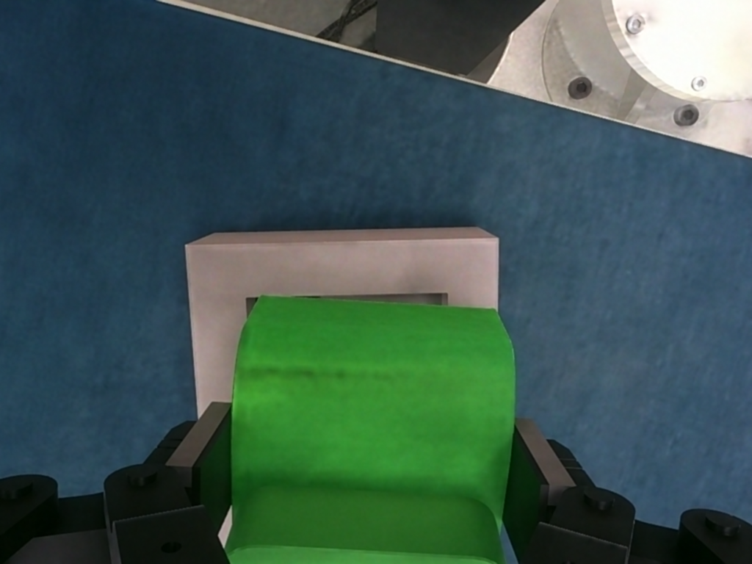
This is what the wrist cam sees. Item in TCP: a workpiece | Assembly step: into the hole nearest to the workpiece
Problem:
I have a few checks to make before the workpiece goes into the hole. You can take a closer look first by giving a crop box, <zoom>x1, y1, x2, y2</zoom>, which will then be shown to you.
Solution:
<zoom>190, 144, 610, 564</zoom>
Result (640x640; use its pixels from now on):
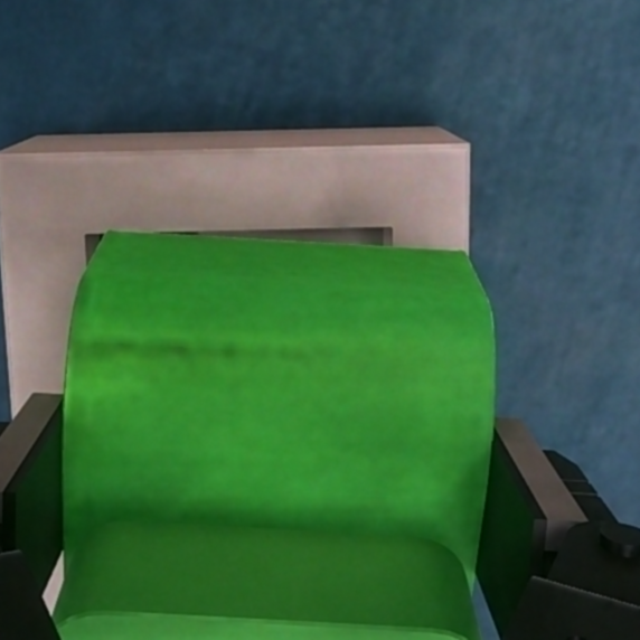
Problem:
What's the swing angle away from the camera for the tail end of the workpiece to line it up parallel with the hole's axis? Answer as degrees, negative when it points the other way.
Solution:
-8
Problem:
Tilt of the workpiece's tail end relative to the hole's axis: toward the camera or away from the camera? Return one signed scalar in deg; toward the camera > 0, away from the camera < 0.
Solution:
-8
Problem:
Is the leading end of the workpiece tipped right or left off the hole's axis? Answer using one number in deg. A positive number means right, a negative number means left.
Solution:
1
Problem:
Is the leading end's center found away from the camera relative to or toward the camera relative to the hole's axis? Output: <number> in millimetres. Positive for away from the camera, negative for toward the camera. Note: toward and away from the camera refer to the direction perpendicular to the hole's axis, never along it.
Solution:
-8
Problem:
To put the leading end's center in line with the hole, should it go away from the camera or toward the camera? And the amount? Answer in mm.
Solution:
8 mm away
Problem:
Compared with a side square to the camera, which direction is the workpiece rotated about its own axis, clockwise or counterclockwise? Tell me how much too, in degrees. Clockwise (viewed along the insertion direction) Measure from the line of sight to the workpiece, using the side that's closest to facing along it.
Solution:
2° clockwise
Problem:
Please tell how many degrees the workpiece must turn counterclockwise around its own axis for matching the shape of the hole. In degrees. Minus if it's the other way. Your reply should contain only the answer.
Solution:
5
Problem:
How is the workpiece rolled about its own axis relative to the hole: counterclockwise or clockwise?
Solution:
clockwise
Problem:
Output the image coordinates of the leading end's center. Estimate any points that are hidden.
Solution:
(276, 398)
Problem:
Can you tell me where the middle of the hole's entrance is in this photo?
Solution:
(243, 377)
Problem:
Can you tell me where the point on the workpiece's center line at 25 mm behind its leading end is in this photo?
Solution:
(273, 478)
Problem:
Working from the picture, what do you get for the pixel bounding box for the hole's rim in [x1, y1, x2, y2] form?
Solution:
[84, 226, 392, 519]
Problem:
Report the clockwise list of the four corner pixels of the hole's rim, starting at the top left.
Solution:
(84, 233), (392, 226), (392, 512), (101, 519)
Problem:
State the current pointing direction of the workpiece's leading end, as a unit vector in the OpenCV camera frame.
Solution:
[0.01, -0.32, 0.95]
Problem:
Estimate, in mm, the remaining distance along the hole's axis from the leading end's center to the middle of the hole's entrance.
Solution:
31 mm
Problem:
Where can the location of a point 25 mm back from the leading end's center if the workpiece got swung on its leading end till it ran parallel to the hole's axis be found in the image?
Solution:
(277, 457)
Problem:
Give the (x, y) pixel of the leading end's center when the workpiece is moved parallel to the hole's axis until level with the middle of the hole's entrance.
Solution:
(275, 345)
